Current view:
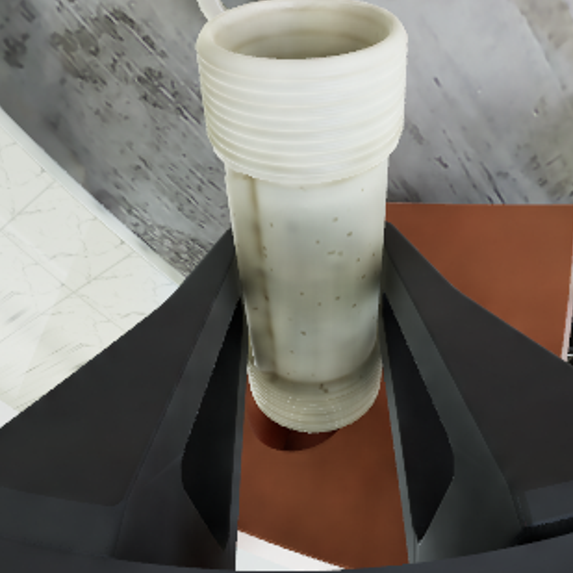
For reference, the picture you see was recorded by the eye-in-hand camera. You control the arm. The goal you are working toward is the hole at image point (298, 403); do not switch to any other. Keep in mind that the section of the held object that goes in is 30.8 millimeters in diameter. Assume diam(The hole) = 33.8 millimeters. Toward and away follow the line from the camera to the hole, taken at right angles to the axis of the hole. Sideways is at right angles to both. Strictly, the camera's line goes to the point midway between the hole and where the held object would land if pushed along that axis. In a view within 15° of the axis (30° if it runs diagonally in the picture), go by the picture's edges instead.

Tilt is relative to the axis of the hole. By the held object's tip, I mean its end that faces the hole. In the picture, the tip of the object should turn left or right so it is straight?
right
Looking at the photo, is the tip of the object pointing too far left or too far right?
It's pointing too far left.
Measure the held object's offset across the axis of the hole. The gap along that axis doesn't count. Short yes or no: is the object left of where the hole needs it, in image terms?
No
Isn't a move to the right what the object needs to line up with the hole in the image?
No
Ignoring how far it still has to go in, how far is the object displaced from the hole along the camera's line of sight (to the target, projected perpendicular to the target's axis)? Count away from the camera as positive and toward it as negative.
-21.0 mm
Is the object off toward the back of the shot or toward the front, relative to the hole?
Toward the front
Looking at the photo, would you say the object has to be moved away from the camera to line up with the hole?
Yes
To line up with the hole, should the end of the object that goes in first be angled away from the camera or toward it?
toward
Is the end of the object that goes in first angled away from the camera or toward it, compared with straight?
away
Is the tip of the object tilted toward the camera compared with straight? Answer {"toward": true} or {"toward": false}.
{"toward": false}
